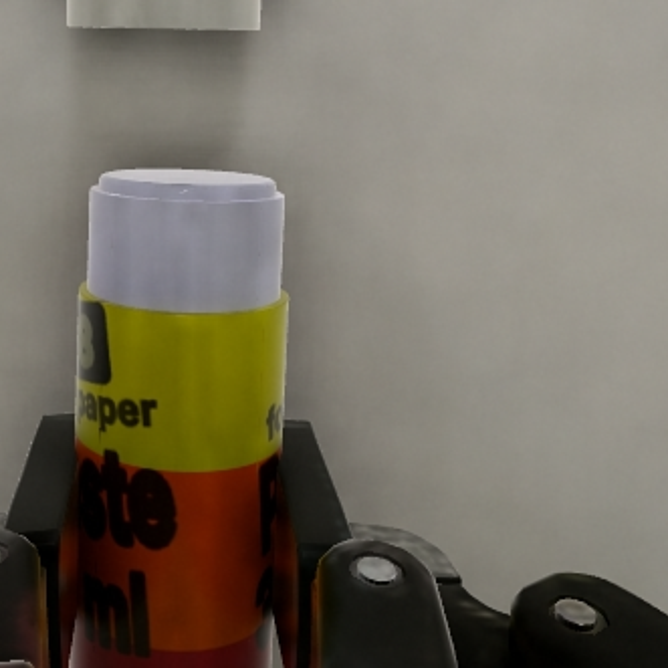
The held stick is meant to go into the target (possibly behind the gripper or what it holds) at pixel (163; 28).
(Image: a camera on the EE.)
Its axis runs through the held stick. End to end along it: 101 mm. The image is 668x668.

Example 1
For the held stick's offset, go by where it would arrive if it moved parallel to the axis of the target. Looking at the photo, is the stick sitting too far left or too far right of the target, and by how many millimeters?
Too far right, 4.1 mm
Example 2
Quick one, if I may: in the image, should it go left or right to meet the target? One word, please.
left
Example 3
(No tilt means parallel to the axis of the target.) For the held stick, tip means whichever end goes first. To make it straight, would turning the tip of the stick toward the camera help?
Yes
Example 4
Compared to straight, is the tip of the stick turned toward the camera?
No
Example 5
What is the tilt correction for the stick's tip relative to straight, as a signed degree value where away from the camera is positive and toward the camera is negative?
-4°
